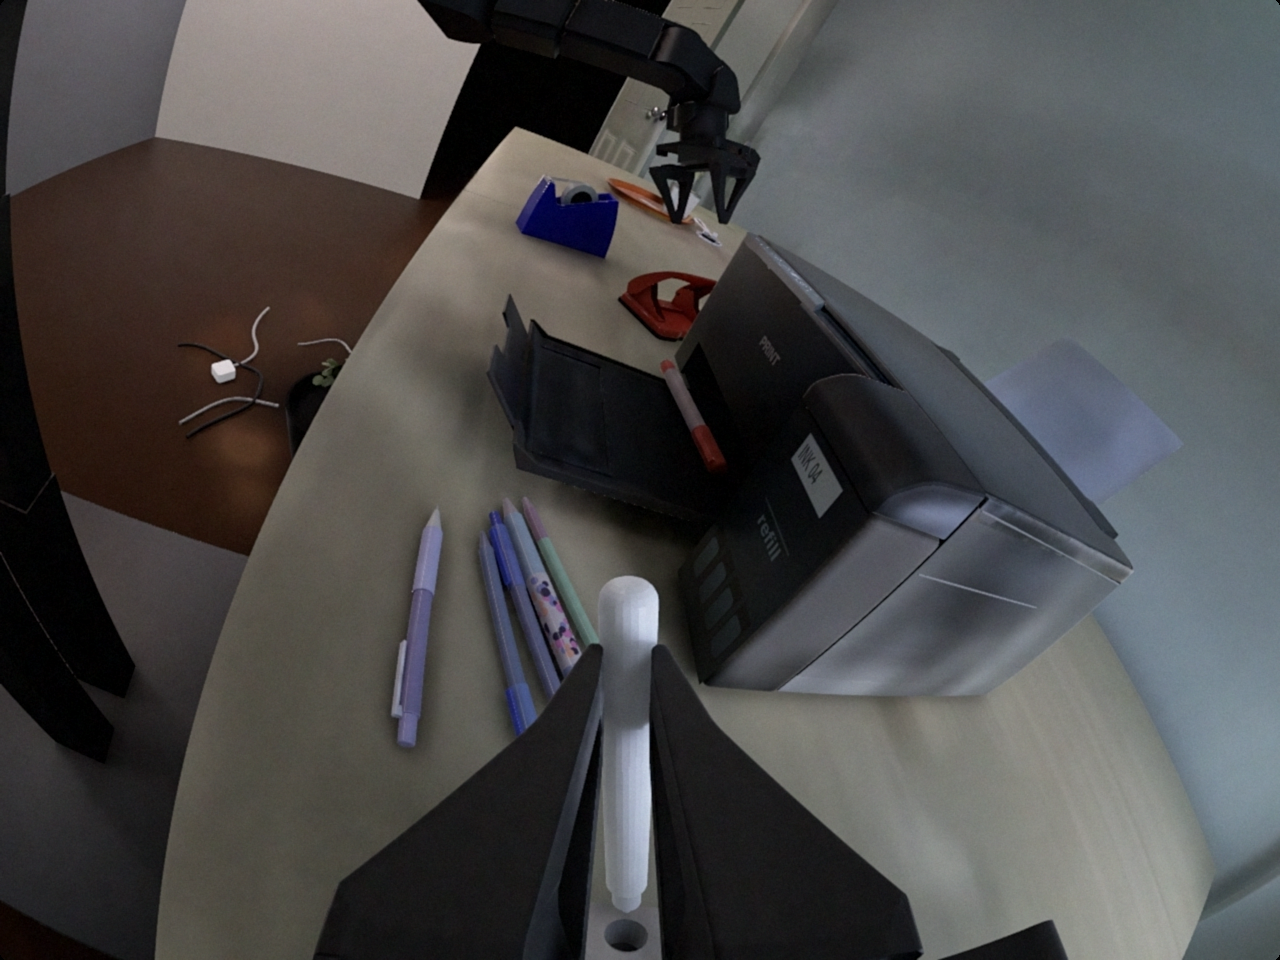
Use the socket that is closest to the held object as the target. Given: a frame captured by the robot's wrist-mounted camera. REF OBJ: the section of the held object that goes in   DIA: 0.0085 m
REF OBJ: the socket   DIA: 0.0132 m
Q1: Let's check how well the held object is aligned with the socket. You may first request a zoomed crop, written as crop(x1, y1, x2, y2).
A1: crop(540, 790, 710, 960)
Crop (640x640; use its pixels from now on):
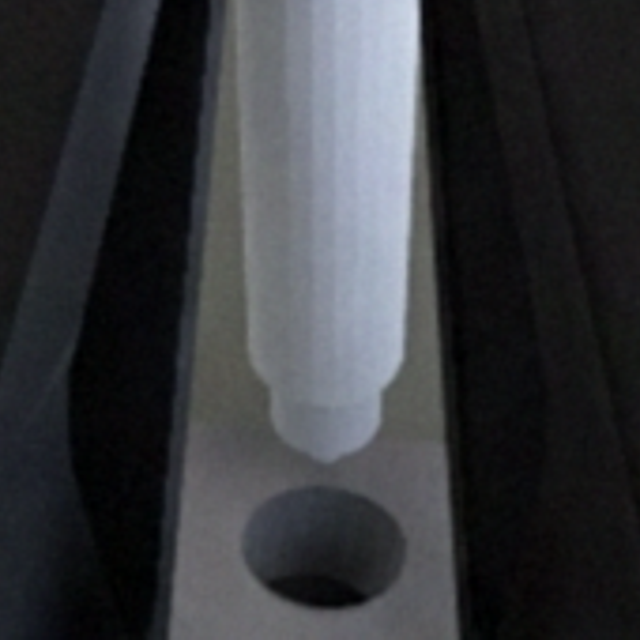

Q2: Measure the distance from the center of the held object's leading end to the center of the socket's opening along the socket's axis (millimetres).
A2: 1

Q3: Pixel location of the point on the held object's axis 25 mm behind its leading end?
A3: [326, 299]

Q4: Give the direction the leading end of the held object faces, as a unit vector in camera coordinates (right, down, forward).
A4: [-0.02, 0.97, 0.25]

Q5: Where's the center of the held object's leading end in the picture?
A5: [326, 455]

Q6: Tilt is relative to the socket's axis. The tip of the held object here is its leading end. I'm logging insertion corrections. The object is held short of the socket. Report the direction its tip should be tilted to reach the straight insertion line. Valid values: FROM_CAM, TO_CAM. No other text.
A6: TO_CAM

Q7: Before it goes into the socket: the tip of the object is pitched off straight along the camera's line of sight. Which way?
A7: Away from the lens

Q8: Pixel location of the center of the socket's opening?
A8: [324, 546]

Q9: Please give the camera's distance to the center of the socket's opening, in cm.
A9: 18.5 cm

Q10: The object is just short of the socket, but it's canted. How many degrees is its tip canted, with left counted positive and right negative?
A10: -4°

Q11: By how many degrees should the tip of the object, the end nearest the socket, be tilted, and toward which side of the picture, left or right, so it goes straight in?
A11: 4° to the left

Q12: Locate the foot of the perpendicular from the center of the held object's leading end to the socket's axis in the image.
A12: [325, 537]

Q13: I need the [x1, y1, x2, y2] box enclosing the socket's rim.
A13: [240, 485, 406, 610]

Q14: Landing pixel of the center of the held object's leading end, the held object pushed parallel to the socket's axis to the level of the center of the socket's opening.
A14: [324, 464]

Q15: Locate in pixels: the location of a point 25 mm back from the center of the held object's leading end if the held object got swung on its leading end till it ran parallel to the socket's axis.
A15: [356, 276]

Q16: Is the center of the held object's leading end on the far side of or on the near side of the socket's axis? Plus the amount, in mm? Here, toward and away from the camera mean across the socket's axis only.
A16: 9 mm to the far side

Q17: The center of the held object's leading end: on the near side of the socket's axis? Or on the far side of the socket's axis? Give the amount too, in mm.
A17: 9 mm to the far side
